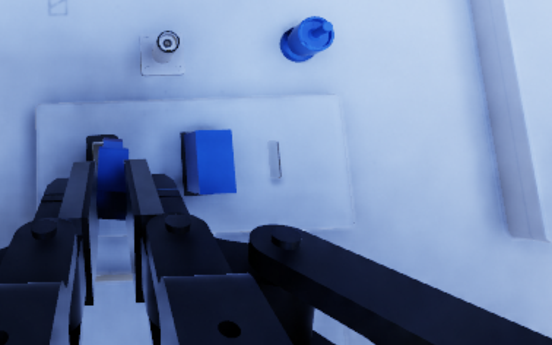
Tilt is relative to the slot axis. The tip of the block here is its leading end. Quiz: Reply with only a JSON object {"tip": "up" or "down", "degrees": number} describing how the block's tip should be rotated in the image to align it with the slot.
{"tip": "down", "degrees": 29}
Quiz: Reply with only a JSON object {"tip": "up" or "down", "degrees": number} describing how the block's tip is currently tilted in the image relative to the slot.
{"tip": "up", "degrees": 29}
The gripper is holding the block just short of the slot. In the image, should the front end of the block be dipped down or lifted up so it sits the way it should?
down
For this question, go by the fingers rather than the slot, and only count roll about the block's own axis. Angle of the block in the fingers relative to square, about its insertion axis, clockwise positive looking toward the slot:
+6°
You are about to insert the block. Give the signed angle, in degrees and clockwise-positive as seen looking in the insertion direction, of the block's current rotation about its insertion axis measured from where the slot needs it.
+6°
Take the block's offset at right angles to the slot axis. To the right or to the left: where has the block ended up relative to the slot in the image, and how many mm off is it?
To the right, 2.9 mm
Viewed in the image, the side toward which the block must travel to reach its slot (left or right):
Left
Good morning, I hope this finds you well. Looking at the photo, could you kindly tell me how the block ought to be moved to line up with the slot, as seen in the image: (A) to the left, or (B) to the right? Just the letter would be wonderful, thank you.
A
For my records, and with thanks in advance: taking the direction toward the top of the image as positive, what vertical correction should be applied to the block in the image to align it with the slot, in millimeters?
-2.0 mm
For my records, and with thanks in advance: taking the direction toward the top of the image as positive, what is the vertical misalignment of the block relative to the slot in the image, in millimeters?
+2.0 mm
